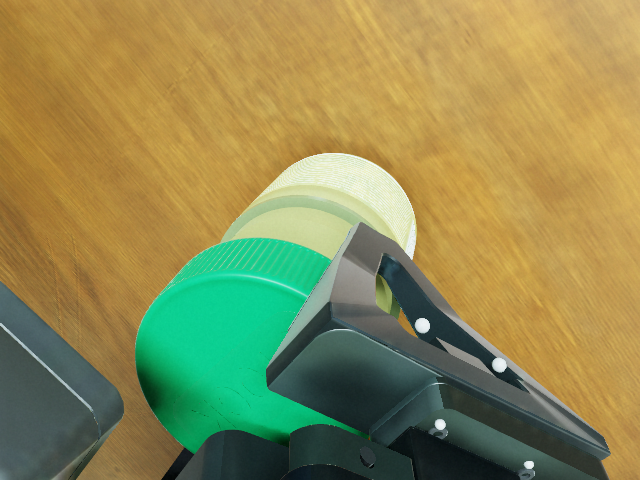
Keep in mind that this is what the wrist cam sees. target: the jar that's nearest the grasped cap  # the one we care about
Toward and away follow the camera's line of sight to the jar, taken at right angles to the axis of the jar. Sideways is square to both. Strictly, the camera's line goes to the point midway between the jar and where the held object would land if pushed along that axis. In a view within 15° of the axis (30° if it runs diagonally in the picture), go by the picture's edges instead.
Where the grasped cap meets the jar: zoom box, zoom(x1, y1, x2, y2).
zoom(120, 120, 480, 480)
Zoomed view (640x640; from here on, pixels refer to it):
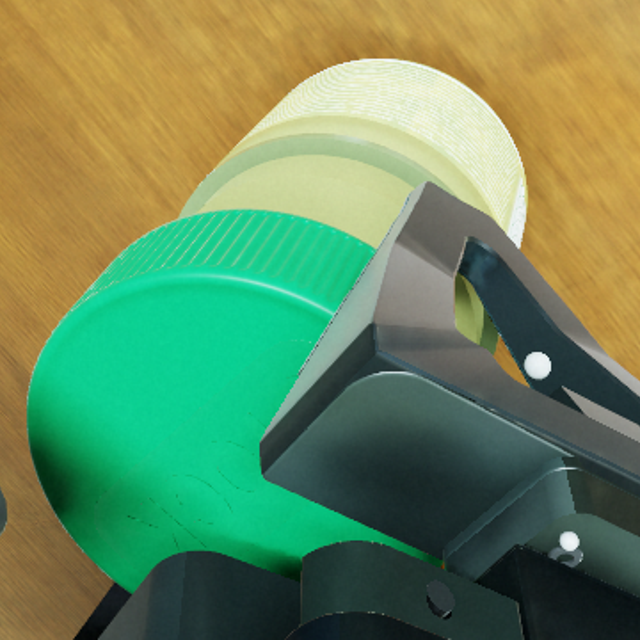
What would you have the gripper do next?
It's lined up and straight, so push it straight on.
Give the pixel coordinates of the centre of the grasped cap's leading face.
(272, 398)
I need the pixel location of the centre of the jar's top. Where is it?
(313, 327)
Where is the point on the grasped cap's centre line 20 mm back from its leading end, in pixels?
(232, 475)
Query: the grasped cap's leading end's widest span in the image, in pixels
417 px
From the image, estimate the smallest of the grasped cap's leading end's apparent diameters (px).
334 px
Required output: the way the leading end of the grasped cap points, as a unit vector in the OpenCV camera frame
[0.22, -0.40, 0.89]
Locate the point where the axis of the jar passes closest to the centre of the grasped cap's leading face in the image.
(274, 399)
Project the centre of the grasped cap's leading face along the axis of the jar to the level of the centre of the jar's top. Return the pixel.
(312, 326)
